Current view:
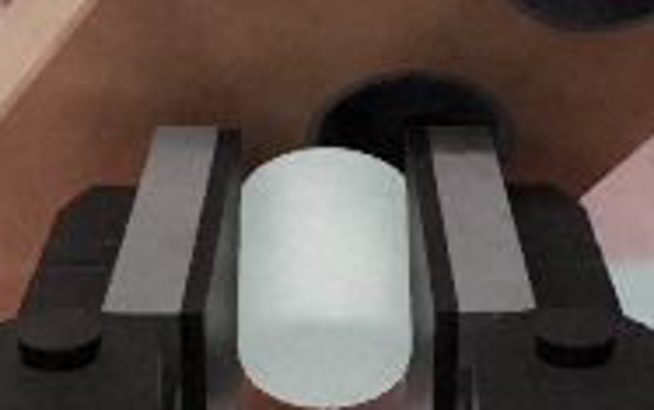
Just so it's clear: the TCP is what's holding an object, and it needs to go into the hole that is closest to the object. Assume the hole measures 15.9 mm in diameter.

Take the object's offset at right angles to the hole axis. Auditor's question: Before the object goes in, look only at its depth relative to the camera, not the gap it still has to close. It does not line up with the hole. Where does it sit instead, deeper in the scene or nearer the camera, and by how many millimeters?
Deeper in the scene, 1.5 mm
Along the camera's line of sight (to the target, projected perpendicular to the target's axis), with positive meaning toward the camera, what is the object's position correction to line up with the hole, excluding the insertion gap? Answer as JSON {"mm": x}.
{"mm": 1.5}
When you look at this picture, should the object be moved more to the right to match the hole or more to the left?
right
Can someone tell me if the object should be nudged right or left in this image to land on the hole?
It should be nudged right.
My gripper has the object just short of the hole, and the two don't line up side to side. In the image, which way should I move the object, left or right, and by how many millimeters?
Right, 7.2 mm
